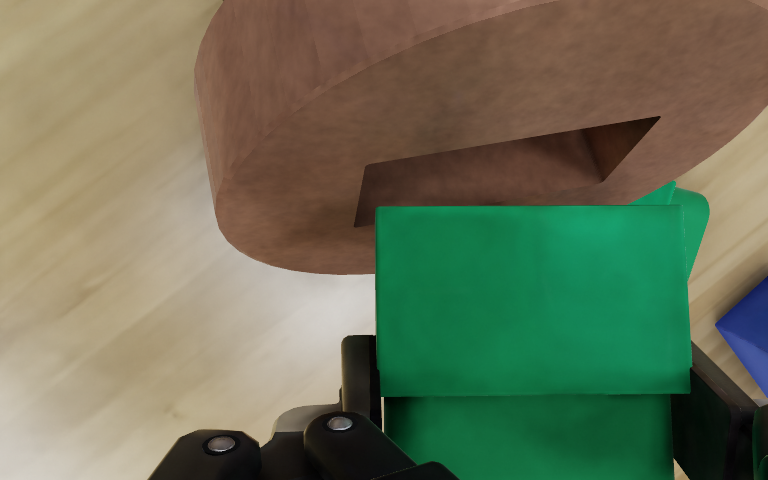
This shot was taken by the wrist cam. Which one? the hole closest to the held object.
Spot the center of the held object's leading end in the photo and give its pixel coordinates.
(515, 216)

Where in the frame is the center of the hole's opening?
(499, 175)

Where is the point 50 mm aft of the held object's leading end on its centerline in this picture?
(522, 446)

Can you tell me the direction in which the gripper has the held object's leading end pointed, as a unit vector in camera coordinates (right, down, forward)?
[-0.01, -0.99, 0.12]

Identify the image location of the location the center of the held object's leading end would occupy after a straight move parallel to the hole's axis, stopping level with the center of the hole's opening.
(502, 174)

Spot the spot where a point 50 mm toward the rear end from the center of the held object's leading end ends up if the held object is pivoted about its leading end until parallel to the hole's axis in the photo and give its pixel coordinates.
(587, 442)

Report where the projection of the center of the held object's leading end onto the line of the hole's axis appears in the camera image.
(512, 217)

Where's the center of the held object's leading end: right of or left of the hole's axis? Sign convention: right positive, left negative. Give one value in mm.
1

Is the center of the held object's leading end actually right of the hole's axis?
Yes

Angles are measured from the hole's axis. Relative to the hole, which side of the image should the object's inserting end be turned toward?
Left

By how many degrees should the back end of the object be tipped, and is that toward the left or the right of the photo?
15.5°, toward the right.

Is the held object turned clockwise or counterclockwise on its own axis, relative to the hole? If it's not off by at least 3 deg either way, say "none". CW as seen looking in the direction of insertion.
Counterclockwise

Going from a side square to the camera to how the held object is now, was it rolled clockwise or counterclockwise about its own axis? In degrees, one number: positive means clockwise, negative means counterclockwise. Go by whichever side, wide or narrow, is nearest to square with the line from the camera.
11.4

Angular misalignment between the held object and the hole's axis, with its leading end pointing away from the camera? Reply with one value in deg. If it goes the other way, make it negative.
-9.3

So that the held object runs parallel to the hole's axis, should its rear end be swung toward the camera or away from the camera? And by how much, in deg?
Toward, 9.3 deg
